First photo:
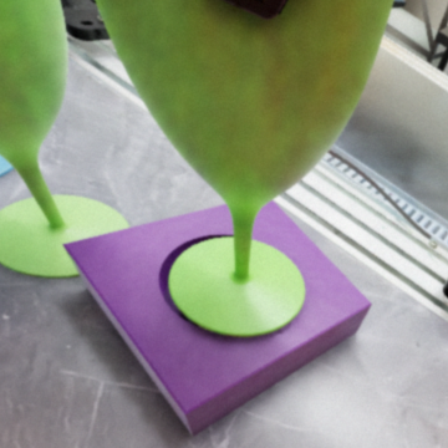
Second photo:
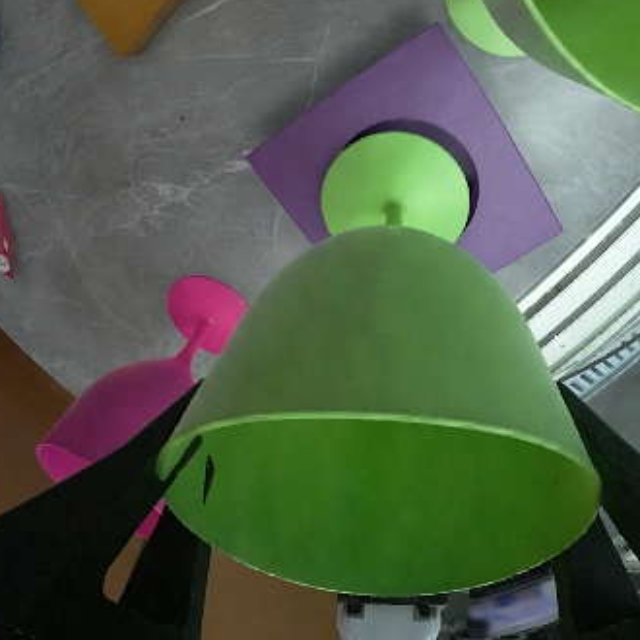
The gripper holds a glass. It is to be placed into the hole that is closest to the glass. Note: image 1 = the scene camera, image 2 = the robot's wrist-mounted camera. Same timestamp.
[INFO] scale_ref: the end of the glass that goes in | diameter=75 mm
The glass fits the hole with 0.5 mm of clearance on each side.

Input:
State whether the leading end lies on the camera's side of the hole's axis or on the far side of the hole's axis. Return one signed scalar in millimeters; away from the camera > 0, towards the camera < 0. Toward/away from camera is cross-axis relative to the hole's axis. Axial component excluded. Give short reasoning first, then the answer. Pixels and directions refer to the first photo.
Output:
The first photo: leading end at (241, 284), hole at (232, 279)
The second photo: leading end at (394, 204), hole at (404, 193)
Let g be the gap along the axis, d the offset away from the first photo's camera, and s the offset to the right in the first photo
s ≈ 5.1 mm
In the first photo it looks -2.1 mm out along the axis: 0.66 g + 0.75 d - 0.01 s = -2.1
In the second photo it looks -4.3 mm across the axis (right is positive): 1.0 d + 0.06 s = -4.3
Solving: g = 2.1 mm, d = -4.6 mm
Answer: -4.6
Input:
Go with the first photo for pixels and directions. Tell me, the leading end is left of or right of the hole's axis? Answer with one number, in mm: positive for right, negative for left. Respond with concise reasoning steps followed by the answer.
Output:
Leading end at (241, 284), hole at (232, 279)
Gap along the axis ≈ 2.2 mm
Pushed straight in, it lands at (241, 286)
Its miss has a component of 9.1 px right
Scale that way ≈ 1.79 px/mm
Offset = 9.1 / 1.79 = 5.1 mm
Answer: +5.1
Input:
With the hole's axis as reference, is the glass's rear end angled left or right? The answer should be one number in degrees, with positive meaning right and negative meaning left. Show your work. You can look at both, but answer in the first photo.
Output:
Leading end at (241, 284)
50 mm back along its center line: (243, 212)
If it were straight, that would be at (243, 213)
The difference has a component of 0.6 px right
At about 2.29 px/mm, that's 0.6 / 2.29 = 0.3 mm
Its rear end leans asin(0.3 / 50) = 0° that way
Answer: 0
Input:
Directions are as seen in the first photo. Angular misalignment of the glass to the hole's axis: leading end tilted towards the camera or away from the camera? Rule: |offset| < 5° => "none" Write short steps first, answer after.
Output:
Leading end at (241, 284)
50 mm back along its center line: (243, 212)
If it were straight, that would be at (243, 213)
The difference has a component of 1.0 px away from the camera
At about 1.43 px/mm, that's 1.0 / 1.43 = 0.7 mm
Its rear end leans asin(0.7 / 50) = 1° that way, so its leading end points towards the camera
Answer: none
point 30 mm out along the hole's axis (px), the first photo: (231, 241)
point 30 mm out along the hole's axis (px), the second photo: (402, 217)
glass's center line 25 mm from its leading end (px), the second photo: (393, 225)
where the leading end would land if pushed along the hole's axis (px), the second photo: (395, 202)
